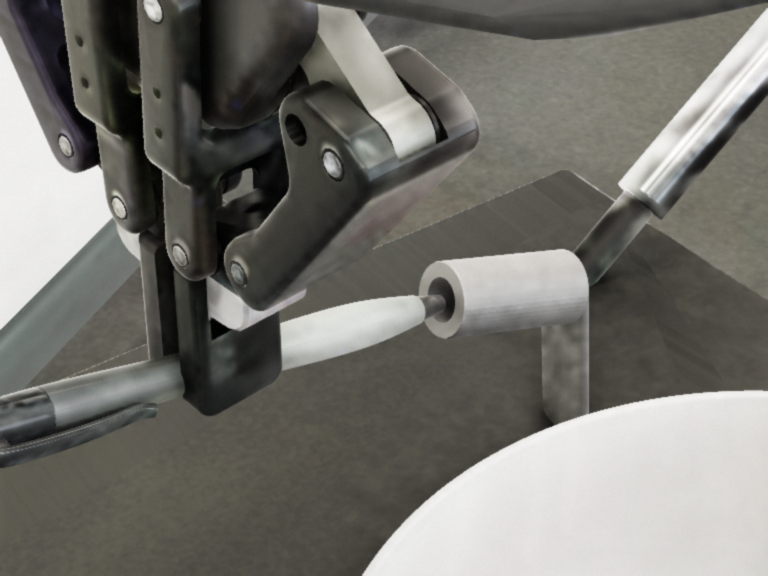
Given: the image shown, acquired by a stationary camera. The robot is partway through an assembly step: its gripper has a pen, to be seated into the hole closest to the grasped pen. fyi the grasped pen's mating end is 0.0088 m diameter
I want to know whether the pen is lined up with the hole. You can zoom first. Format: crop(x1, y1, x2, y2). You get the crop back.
crop(290, 210, 480, 400)
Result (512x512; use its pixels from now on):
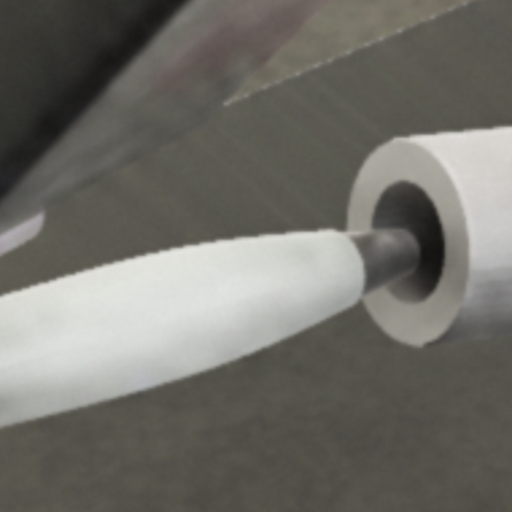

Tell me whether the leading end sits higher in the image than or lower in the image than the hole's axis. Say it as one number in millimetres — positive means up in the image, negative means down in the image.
-1

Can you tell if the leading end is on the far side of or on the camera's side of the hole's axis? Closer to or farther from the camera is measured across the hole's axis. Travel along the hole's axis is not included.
camera's side

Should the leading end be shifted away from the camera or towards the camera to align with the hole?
away

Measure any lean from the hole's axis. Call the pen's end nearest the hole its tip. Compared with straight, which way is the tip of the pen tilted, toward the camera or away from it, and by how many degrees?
Away from the camera, 8°

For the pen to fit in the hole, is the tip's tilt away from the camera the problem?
Yes

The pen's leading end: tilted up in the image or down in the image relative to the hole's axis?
up

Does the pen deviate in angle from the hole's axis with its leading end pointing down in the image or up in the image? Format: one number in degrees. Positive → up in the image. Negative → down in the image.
7

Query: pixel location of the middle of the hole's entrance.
(407, 242)

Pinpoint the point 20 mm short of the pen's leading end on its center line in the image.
(240, 296)

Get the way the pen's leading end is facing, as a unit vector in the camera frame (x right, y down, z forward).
[0.72, -0.19, 0.67]

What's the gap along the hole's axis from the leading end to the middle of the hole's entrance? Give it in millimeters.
1 mm

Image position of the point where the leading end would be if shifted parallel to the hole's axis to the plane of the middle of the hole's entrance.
(417, 249)
